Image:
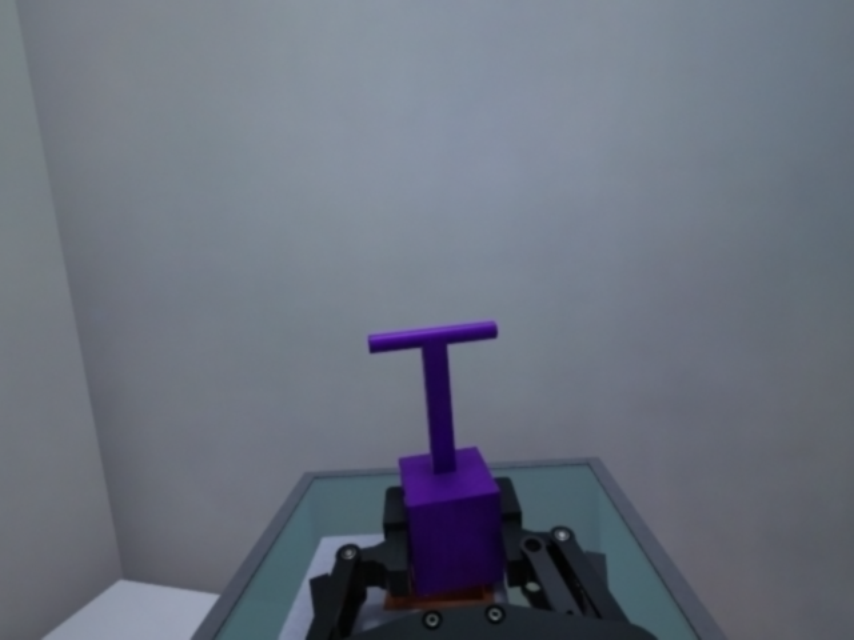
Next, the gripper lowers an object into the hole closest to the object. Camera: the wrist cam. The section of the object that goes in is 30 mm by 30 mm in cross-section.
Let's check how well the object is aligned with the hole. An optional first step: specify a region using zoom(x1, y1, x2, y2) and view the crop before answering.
zoom(220, 190, 670, 640)
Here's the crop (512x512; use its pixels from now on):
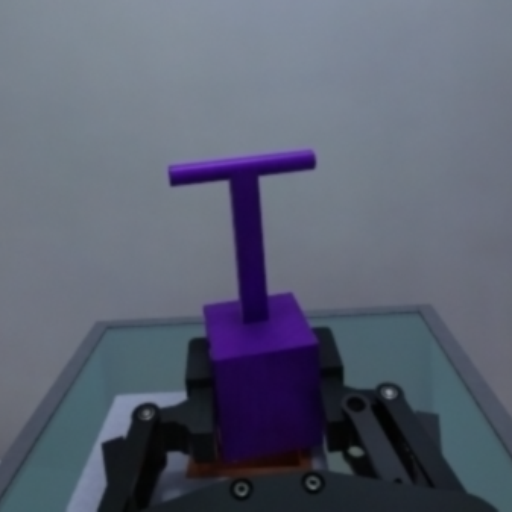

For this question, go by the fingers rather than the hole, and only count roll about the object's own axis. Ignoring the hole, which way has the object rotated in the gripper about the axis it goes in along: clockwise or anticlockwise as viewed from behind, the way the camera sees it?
anticlockwise

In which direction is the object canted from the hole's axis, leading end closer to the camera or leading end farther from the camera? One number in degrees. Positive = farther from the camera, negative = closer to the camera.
5

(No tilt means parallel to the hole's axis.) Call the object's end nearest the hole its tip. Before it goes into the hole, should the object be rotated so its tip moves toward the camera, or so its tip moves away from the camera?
It should be rotated so its tip moves toward the camera.

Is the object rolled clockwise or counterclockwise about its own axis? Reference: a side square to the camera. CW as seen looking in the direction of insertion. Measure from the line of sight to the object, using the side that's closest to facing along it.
Counterclockwise

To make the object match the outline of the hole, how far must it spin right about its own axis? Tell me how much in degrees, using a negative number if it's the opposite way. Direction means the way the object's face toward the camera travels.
-10

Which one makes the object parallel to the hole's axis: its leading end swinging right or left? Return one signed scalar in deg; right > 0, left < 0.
0

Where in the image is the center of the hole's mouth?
(249, 432)

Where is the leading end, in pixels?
(264, 418)

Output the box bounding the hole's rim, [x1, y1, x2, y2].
[196, 401, 302, 470]

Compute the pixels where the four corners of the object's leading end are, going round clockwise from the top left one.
(212, 394), (297, 380), (324, 445), (223, 464)

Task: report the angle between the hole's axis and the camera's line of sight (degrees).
54 deg

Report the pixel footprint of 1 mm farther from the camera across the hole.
2.1

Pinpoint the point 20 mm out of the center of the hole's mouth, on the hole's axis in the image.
(244, 374)

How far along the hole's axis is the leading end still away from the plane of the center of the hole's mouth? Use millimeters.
4.7 mm

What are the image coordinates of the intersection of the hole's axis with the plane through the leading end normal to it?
(248, 419)
